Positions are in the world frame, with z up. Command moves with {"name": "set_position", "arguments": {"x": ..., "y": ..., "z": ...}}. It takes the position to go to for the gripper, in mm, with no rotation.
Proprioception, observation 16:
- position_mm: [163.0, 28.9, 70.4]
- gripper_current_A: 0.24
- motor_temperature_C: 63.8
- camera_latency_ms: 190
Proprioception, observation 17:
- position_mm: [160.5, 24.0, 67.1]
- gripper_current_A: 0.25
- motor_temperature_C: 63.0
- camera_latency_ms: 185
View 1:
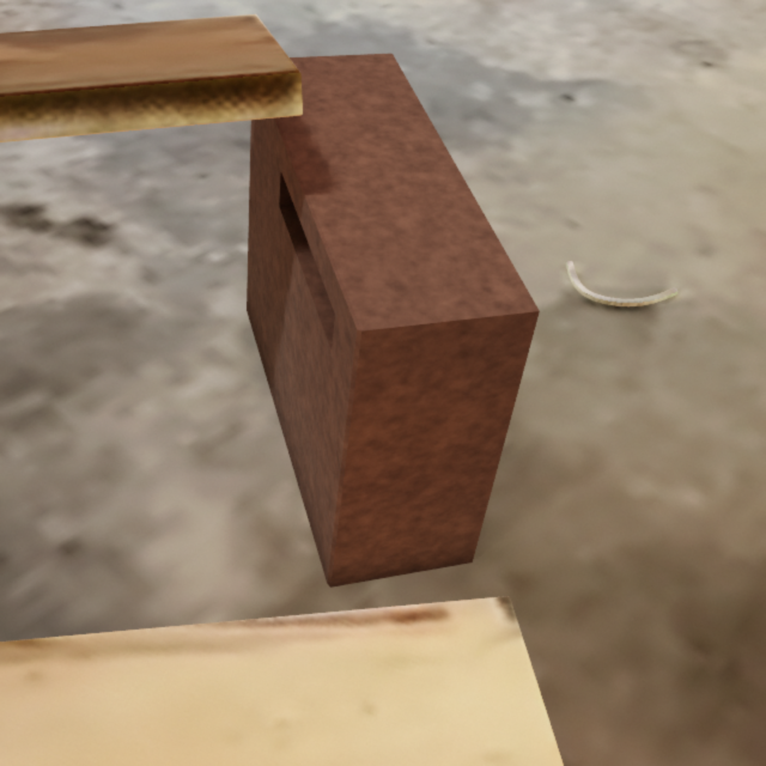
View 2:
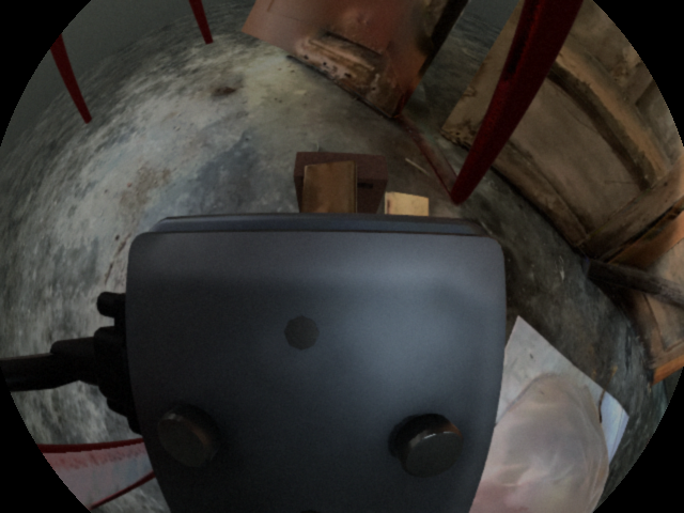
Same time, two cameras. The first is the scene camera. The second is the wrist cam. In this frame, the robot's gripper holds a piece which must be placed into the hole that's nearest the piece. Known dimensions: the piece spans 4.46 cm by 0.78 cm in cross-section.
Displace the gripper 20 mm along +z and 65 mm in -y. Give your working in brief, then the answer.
Now at [160.5, 24.0, 67.1]
Move by [0.0, -65.0, 20.0]
x: 160.5 + 0.0 = 160.5
y: 24.0 - 65.0 = -41.0
z: 67.1 + 20.0 = 87.1
Final answer: {"name": "set_position", "arguments": {"x": 160.5, "y": -41.0, "z": 87.1}}
